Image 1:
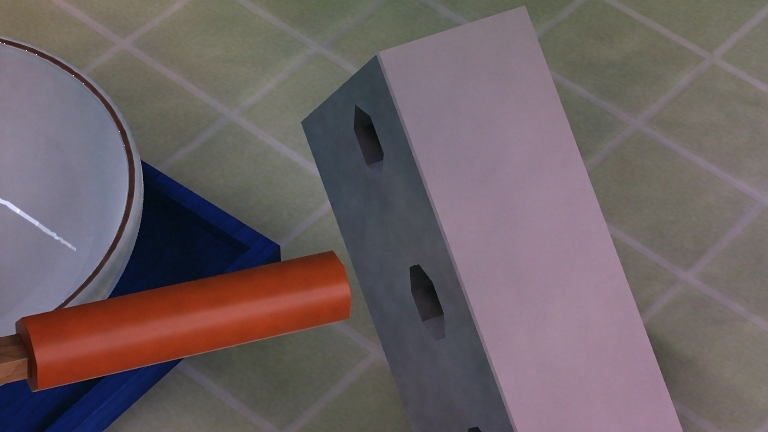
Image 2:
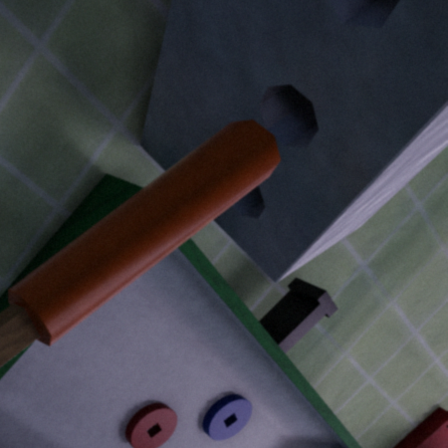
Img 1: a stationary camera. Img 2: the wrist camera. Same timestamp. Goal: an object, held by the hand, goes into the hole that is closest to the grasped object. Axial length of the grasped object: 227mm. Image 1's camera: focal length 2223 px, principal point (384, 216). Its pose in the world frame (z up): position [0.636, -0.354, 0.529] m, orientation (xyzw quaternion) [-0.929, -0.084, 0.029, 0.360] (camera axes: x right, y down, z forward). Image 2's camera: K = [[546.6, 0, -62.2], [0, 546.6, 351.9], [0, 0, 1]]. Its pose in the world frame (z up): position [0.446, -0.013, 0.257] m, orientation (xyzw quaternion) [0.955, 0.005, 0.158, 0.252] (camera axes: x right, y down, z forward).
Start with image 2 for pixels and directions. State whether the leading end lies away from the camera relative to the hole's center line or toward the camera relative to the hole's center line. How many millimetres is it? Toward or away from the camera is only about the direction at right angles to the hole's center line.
11.5 mm toward
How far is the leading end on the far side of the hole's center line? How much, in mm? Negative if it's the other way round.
-11.5
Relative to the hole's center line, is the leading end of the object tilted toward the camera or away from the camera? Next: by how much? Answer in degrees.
8° away
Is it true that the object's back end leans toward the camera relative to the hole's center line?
Yes
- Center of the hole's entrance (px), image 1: (427, 302)
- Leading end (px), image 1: (337, 285)
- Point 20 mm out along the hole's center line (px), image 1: (349, 330)
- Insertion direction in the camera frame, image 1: [0.91, -0.31, 0.29]
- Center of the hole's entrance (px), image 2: (287, 117)
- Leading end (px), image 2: (250, 148)
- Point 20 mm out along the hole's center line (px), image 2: (227, 158)
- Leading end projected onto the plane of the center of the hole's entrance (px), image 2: (318, 103)
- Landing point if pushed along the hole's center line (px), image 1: (418, 257)
